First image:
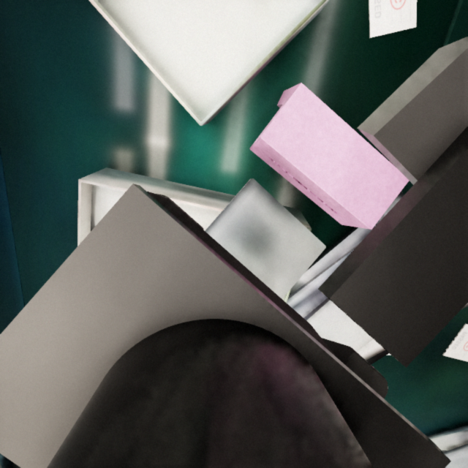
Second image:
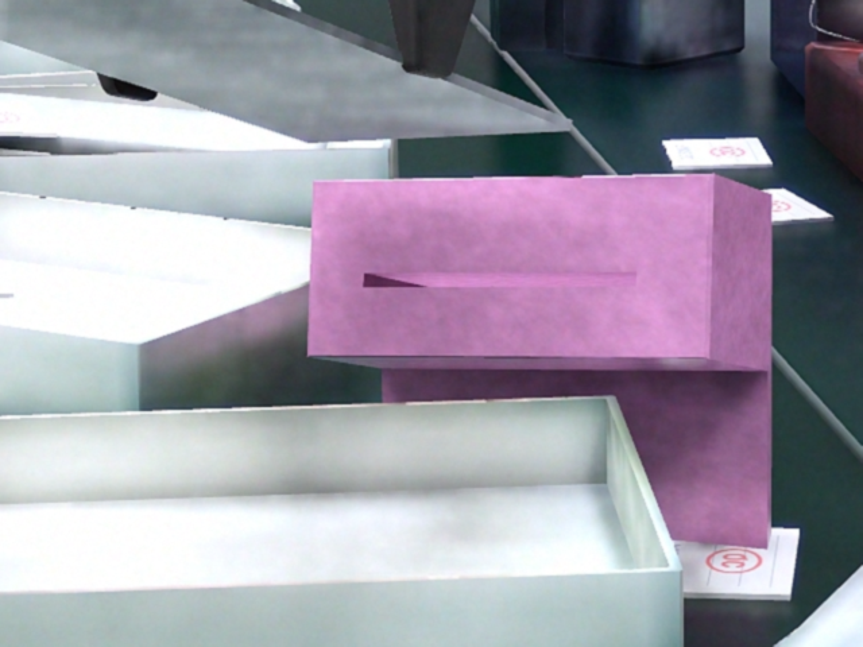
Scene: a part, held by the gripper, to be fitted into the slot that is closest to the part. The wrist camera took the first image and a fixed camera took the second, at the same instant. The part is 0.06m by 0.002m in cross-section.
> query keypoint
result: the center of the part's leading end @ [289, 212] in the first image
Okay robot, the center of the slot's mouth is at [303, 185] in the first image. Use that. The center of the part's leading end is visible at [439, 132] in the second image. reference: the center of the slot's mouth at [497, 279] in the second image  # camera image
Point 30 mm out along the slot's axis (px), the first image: [276, 221]
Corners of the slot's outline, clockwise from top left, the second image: [363, 273], [636, 271], [636, 286], [363, 287]
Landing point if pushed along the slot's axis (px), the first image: [315, 179]
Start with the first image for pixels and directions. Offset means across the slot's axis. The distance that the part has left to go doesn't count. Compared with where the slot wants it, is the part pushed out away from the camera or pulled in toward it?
Pulled in
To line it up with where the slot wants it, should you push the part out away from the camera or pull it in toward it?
Push out
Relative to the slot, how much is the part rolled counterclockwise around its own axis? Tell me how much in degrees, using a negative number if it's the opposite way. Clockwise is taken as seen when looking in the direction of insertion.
0.6
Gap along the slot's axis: 24.3 mm
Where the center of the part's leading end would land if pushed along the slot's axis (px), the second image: [484, 147]
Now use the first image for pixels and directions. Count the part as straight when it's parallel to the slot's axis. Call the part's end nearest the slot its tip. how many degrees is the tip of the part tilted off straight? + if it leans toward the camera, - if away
-3.5°
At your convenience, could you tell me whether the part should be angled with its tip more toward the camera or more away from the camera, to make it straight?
Toward
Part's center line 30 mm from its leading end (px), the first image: [255, 252]
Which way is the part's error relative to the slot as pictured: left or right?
Right
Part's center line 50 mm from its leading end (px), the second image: [318, 88]
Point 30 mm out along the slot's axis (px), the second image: [440, 266]
